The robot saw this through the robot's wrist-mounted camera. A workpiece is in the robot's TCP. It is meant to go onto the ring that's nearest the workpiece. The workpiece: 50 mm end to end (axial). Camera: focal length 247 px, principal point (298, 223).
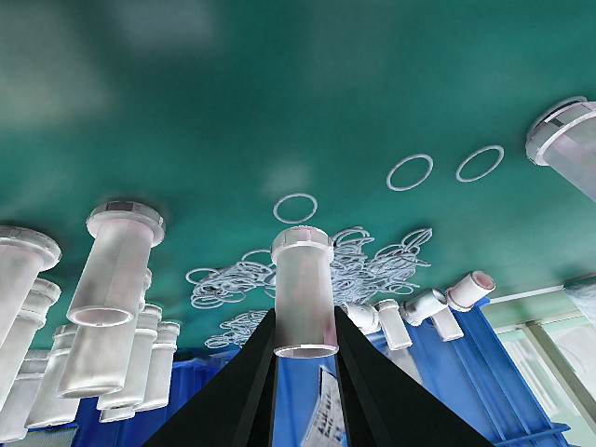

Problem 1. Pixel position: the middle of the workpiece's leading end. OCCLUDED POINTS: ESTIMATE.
(301, 240)

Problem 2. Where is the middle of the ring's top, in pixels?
(295, 209)

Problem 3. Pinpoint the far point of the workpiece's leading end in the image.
(305, 253)

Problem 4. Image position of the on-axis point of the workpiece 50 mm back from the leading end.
(306, 351)

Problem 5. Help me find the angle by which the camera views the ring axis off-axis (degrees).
50°

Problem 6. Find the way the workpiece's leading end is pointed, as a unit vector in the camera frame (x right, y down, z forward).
[-0.02, -0.80, 0.60]

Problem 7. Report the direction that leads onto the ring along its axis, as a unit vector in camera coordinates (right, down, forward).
[-0.18, -0.78, 0.60]

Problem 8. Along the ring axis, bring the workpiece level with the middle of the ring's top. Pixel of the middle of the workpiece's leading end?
(295, 212)

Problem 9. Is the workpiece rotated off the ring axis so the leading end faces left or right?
Right

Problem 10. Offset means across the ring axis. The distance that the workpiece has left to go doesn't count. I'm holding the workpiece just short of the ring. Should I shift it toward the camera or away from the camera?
I should shift it toward the camera.

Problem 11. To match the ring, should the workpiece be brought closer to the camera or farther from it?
Closer
